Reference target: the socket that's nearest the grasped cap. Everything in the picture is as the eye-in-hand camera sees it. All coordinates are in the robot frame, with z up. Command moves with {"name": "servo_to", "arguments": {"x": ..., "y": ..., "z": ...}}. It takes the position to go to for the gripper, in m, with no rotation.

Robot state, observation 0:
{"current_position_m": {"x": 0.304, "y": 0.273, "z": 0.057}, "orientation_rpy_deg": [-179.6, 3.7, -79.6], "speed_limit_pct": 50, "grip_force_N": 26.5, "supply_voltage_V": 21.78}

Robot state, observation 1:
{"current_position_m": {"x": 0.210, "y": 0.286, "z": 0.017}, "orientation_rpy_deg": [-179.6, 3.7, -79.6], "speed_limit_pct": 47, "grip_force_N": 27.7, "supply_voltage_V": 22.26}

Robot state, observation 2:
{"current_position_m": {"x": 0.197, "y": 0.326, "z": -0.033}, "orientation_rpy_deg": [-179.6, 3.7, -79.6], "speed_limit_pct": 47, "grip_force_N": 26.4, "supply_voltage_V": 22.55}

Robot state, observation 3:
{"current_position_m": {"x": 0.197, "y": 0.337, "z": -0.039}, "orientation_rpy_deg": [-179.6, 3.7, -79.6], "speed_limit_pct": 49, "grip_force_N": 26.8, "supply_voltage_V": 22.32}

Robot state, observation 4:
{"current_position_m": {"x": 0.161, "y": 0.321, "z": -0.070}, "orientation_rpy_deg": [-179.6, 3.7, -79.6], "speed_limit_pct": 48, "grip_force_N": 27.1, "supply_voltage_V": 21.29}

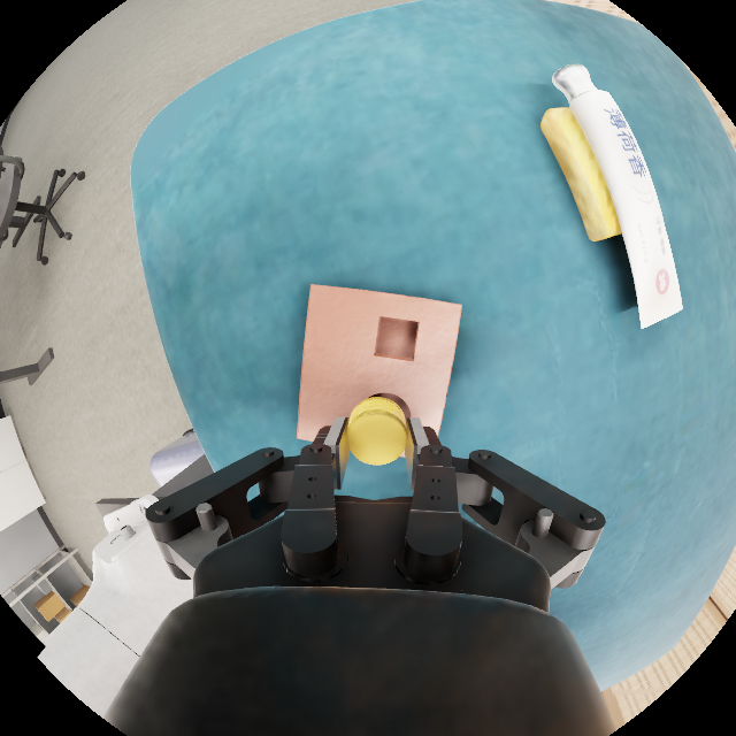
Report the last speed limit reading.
48%
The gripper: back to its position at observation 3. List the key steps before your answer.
Now at {"x": 0.161, "y": 0.321, "z": -0.070}
Move by {"x": 0.036, "y": 0.016, "z": 0.031}
x: 0.161 + 0.036 = 0.197
y: 0.321 + 0.016 = 0.337
z: -0.070 + 0.031 = -0.039
Answer: {"name": "servo_to", "arguments": {"x": 0.197, "y": 0.337, "z": -0.039}}
